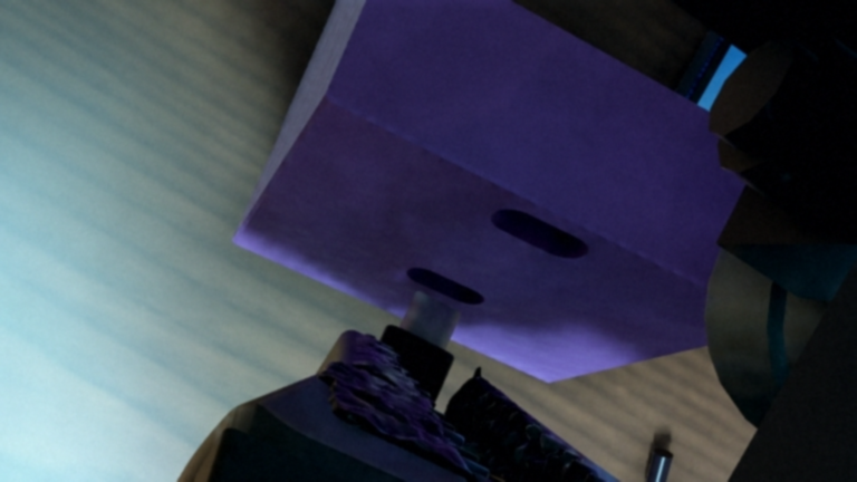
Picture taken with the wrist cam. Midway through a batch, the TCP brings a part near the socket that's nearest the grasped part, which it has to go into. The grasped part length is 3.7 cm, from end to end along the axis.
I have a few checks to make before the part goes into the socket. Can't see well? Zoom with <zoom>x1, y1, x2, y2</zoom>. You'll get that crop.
<zoom>370, 240, 530, 400</zoom>
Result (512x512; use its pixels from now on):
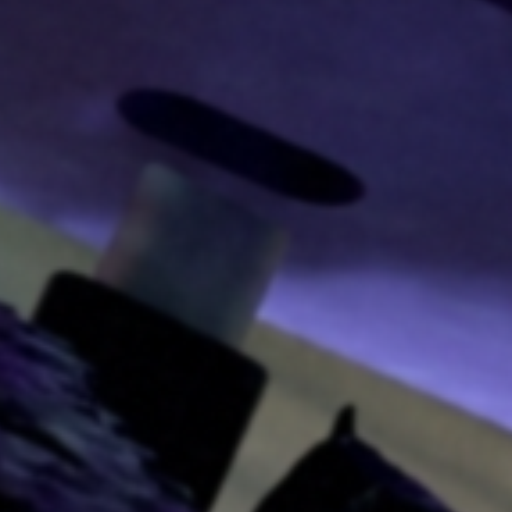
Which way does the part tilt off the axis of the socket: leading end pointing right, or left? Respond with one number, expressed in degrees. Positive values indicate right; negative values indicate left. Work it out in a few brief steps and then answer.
Leading end at (219, 199)
10 mm back along its center line: (134, 383)
If it were straight, that would be at (156, 386)
The difference has a component of 21.3 px left
At about 20.78 px/mm, that's 21.3 / 20.78 = 1.0 mm
Its rear end leans asin(1.0 / 10) = 6° that way, so its leading end points right
So: +6
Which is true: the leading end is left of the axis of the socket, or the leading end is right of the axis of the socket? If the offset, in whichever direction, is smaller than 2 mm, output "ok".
ok
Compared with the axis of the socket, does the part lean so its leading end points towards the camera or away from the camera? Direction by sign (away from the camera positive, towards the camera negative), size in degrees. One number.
-8
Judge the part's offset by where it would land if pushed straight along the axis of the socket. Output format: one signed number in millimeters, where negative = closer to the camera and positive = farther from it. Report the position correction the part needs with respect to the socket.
-2.3
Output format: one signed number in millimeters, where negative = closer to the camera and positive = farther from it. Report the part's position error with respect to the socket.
2.3
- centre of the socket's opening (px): (240, 148)
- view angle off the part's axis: 79 degrees
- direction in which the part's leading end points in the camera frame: [0.41, -0.88, 0.24]
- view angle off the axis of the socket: 70 degrees
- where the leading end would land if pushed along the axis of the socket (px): (232, 162)
